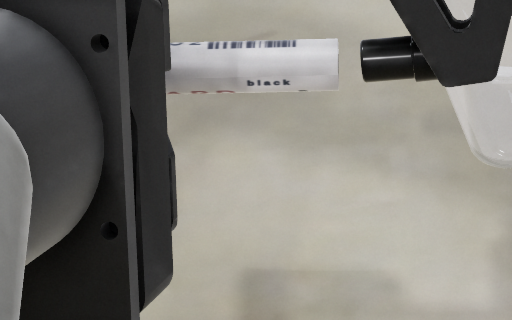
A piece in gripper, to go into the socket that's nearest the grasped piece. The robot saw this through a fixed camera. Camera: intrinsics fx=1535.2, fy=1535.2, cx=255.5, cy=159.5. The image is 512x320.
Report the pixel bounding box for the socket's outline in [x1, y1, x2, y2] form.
[338, 42, 338, 86]
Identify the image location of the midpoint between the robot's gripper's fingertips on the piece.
(470, 79)
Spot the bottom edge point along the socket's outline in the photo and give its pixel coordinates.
(338, 87)
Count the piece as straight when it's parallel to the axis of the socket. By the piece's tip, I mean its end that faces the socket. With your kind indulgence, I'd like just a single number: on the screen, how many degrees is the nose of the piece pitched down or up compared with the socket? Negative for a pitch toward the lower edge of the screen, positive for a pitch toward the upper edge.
-3.5°
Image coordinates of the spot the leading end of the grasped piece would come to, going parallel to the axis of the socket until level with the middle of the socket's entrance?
(338, 62)
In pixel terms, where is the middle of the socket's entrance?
(338, 64)
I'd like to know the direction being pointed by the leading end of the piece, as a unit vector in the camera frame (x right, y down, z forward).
[-0.98, 0.07, 0.16]
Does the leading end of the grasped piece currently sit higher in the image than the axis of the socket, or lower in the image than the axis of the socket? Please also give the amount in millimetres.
Higher, 0.7 mm
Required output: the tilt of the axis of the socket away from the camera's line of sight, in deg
89.5°
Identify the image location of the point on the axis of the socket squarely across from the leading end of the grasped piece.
(362, 64)
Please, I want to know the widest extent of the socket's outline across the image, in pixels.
45 px
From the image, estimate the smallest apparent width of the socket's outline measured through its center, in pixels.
1 px
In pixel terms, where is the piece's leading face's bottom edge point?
(364, 83)
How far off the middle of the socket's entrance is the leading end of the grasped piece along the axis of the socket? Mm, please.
6.5 mm
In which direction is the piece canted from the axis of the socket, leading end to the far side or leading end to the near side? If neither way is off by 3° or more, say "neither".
Far side
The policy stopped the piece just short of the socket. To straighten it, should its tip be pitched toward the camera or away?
Its tip should be pitched toward the camera.
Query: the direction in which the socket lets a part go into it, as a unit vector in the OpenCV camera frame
[-1.00, 0.02, 0.06]
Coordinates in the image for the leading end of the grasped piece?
(362, 61)
